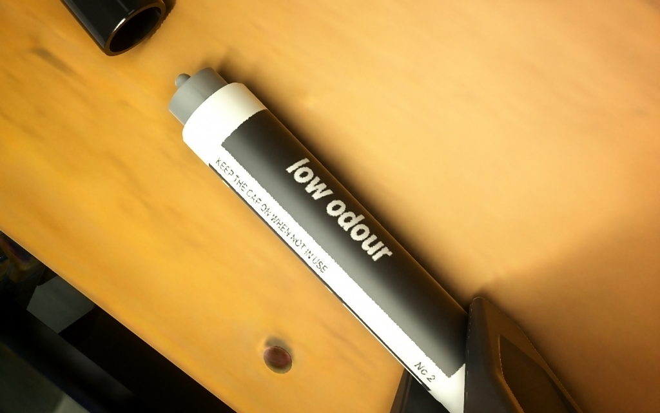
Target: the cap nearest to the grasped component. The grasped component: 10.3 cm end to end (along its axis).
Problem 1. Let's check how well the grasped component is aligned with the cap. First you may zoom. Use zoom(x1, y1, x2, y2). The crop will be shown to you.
zoom(10, 0, 350, 340)
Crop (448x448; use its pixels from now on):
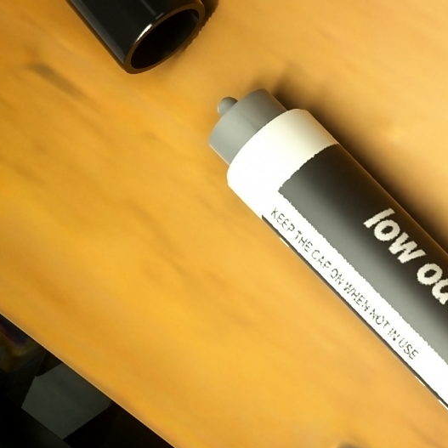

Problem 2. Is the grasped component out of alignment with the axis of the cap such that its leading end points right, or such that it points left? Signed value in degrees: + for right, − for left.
-3

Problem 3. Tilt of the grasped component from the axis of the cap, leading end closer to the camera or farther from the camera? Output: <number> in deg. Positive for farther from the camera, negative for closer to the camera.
5

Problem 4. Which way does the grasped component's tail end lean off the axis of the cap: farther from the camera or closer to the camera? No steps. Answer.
closer

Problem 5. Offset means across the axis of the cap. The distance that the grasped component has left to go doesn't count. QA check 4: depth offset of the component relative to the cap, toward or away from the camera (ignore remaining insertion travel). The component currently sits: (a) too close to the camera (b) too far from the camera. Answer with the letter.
b

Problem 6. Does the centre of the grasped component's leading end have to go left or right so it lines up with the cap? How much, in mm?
0.3 mm left
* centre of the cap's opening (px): (165, 39)
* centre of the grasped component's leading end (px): (221, 100)
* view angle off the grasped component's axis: 70°
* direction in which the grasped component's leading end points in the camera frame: [-0.70, -0.71, 0.08]
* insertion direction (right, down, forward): [-0.66, -0.75, 0.00]
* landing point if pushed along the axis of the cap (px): (168, 40)
